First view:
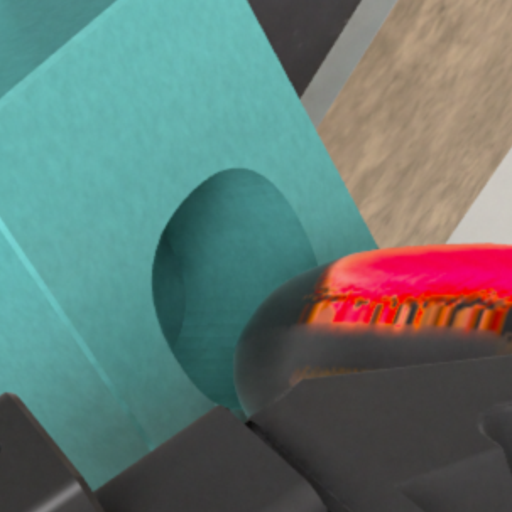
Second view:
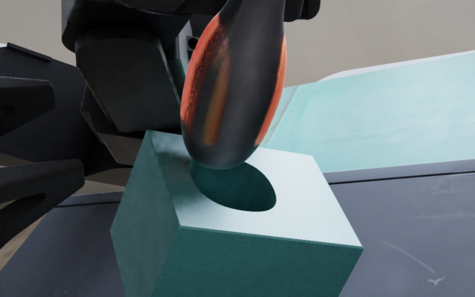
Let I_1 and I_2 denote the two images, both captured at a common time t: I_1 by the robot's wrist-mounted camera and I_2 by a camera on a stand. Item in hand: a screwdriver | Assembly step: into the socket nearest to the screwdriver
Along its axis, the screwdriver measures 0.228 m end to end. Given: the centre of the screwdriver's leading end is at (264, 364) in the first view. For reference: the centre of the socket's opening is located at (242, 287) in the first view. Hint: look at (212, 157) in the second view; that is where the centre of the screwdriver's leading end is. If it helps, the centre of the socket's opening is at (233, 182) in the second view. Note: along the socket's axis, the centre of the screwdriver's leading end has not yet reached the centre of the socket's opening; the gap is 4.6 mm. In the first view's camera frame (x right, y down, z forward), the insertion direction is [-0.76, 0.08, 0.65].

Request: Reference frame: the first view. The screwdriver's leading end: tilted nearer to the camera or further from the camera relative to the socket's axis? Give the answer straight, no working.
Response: nearer
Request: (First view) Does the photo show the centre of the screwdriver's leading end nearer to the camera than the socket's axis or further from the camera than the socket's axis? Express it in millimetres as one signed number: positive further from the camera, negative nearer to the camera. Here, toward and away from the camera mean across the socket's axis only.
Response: -0.7
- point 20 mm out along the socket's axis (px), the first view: (353, 281)
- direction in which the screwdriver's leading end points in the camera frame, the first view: [-0.83, 0.01, 0.55]
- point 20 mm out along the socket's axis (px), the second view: (252, 136)
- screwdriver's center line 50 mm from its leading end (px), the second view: (246, 36)
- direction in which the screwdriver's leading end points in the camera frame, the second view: [-0.24, 0.78, 0.57]
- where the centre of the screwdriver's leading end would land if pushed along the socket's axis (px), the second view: (208, 167)
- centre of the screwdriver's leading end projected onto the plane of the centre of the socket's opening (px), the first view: (240, 364)
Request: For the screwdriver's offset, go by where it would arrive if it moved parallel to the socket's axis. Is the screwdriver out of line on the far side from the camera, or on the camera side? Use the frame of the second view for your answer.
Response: On the far side from the camera, 2.9 mm.
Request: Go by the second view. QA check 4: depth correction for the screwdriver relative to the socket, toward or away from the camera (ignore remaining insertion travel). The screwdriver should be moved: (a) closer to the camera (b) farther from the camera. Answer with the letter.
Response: a
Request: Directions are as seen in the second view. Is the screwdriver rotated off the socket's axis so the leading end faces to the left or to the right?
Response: right
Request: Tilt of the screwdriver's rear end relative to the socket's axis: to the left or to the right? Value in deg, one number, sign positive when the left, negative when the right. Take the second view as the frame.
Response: +5
